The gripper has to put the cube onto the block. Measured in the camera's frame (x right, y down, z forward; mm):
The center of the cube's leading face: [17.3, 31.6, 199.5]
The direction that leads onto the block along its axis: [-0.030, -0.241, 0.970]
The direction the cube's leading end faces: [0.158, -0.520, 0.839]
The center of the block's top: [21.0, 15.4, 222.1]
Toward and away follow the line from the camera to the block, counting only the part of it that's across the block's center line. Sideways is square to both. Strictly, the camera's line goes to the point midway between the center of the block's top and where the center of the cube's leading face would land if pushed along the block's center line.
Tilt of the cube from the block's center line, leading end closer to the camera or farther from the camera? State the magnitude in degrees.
14° closer
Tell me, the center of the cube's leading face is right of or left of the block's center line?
Left
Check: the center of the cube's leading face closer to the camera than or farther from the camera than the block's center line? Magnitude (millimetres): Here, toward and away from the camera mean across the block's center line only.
8.3 mm farther
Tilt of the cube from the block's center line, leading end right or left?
Right
